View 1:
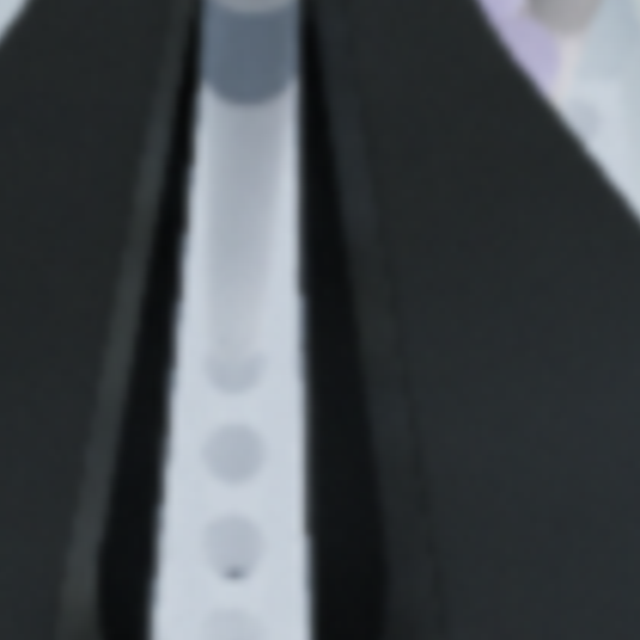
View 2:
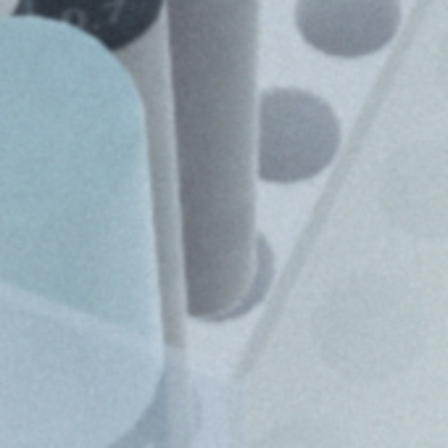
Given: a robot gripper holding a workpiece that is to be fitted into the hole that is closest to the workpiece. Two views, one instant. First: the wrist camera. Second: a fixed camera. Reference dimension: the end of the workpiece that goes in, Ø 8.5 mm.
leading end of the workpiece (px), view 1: (233, 337)
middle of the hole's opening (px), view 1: (234, 362)
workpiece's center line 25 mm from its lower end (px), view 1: (235, 291)
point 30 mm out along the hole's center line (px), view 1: (230, 288)
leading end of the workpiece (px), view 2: (201, 278)
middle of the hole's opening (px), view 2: (216, 267)
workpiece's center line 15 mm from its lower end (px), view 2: (199, 165)
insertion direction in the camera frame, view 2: [-0.12, 0.63, 0.77]
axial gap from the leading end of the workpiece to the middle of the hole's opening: 3 mm
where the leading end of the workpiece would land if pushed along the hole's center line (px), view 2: (202, 297)
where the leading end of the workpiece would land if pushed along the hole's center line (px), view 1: (233, 344)
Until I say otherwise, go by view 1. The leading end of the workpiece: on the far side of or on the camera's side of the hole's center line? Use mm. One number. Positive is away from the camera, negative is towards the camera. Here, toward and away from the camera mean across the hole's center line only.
3
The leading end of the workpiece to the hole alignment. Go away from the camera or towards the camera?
towards
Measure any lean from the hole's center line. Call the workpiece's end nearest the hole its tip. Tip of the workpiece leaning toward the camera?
No
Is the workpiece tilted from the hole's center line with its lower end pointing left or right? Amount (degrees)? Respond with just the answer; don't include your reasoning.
1° left
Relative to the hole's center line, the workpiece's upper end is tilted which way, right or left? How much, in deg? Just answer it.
1° right
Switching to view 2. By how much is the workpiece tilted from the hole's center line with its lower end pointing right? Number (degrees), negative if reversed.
-1
